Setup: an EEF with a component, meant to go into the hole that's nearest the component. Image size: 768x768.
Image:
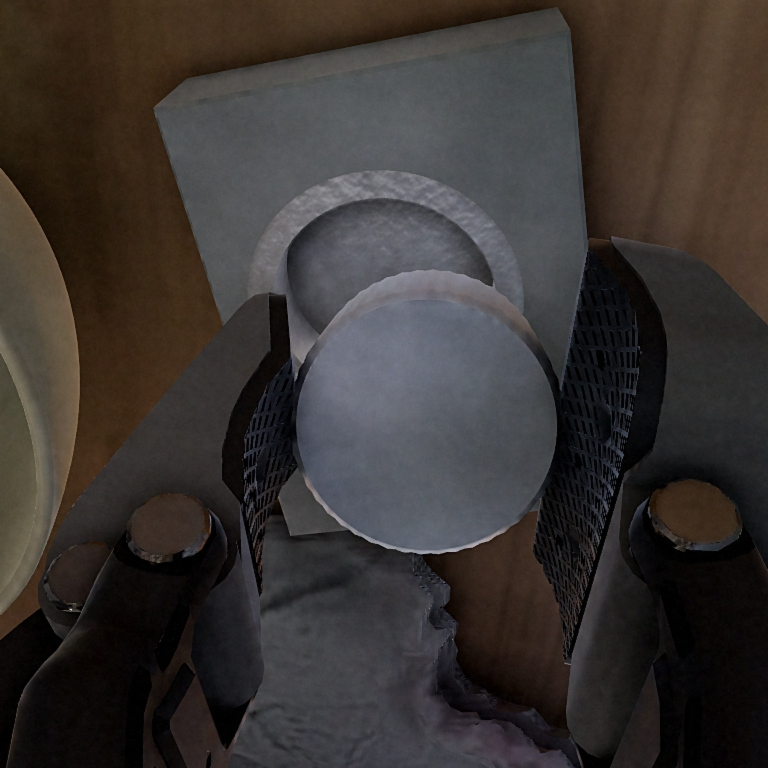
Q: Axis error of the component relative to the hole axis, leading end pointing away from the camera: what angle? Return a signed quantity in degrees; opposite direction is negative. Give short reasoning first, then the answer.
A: If it were straight, the component would be seen about 32° from end-on
It's seen about 14° from end-on
Its tail end leans 32 - 14 = 18° closer to the camera, so its leading end points farther from the camera
Answer: 18
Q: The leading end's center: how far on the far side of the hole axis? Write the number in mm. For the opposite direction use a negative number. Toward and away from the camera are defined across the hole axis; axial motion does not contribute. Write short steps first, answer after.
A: Leading end at [429, 386], hole at [384, 305]
Gap along the axis ≈ 26.0 mm
Pushed straight in, it lands at [433, 311]
Its miss has a component of 0.4 px farther from the camera
Scale that way ≈ 4.93 px/mm
Offset = 0.4 / 4.93 = 0.1 mm
Answer: 0.1
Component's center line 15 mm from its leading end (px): [426, 411]
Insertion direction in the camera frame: [0.07, -0.52, 0.85]
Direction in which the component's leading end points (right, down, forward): [0.07, -0.23, 0.97]
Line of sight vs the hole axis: 27 degrees
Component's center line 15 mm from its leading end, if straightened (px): [425, 441]
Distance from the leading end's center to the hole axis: 9.0 mm
